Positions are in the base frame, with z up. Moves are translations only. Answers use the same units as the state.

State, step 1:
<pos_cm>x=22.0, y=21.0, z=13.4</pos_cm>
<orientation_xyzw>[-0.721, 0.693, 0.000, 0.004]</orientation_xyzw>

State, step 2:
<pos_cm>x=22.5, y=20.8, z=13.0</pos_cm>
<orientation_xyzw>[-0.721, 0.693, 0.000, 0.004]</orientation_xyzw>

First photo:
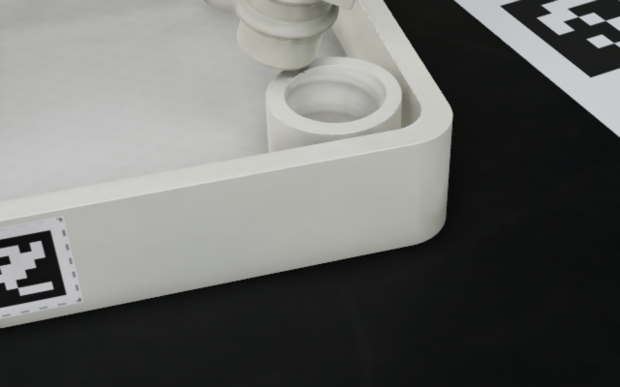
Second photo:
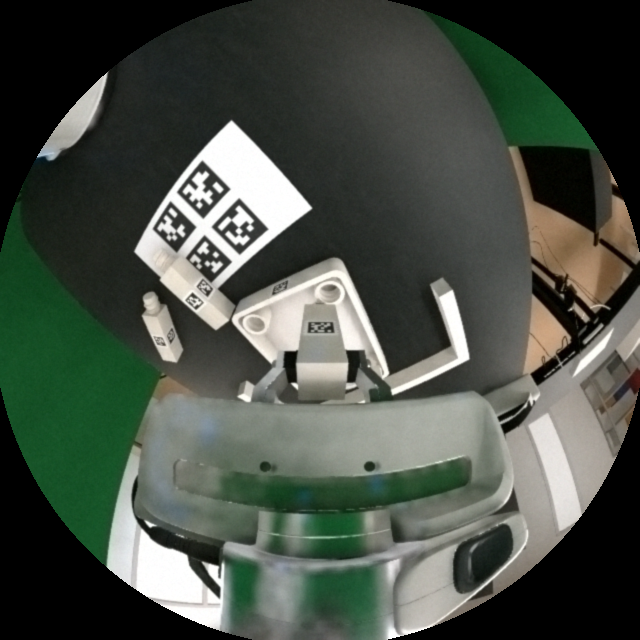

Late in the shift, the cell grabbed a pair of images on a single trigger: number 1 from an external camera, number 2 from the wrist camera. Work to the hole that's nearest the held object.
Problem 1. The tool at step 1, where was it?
x=22.0, y=21.0, z=13.4

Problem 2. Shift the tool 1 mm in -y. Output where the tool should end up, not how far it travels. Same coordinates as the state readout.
x=22.5, y=20.7, z=13.0
